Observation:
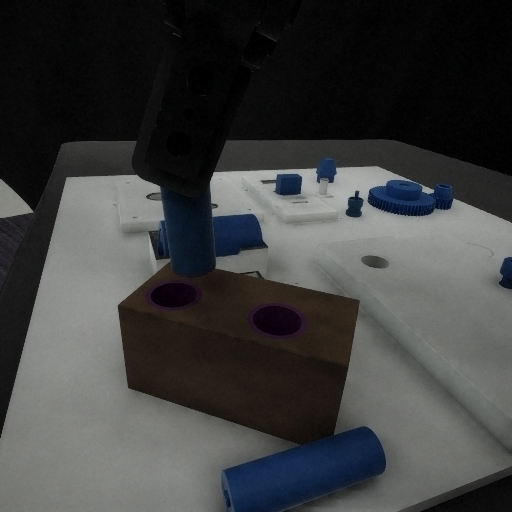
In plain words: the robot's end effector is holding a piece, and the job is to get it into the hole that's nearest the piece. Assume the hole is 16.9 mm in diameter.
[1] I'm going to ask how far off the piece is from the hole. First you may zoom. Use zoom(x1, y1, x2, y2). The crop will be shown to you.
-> zoom(90, 170, 270, 350)
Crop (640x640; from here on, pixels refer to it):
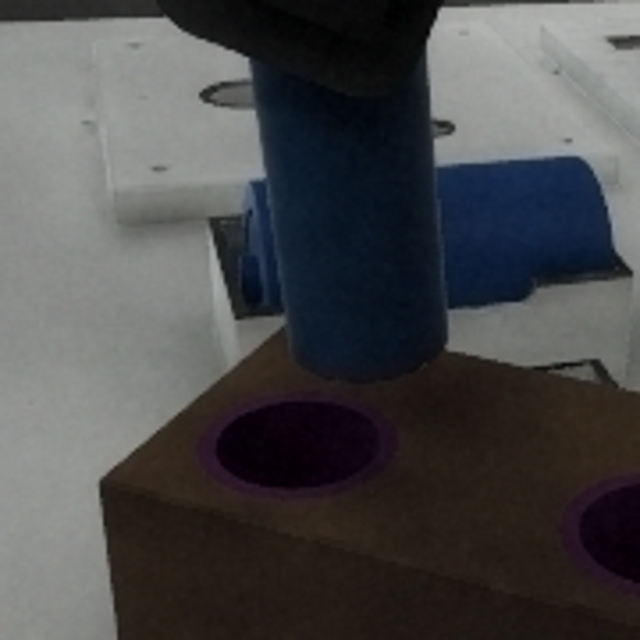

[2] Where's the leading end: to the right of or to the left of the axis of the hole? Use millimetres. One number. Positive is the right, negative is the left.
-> 7.5

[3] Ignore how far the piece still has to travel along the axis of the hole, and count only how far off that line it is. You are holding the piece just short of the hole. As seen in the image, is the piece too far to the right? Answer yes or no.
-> Yes

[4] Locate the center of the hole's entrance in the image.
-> x=299, y=442

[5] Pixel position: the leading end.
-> x=370, y=344

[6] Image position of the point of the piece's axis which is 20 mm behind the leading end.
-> x=351, y=160

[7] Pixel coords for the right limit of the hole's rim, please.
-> x=381, y=438

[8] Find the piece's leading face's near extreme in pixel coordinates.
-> x=373, y=384

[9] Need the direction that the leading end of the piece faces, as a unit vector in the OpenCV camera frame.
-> [0.01, 0.88, 0.47]

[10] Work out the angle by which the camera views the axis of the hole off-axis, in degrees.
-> 57°

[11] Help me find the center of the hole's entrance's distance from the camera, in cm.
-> 14.7 cm

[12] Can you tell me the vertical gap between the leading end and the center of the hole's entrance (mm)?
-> 11.7 mm

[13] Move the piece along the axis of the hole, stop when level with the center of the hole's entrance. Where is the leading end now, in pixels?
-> x=371, y=442

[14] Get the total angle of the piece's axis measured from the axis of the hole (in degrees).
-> 4°
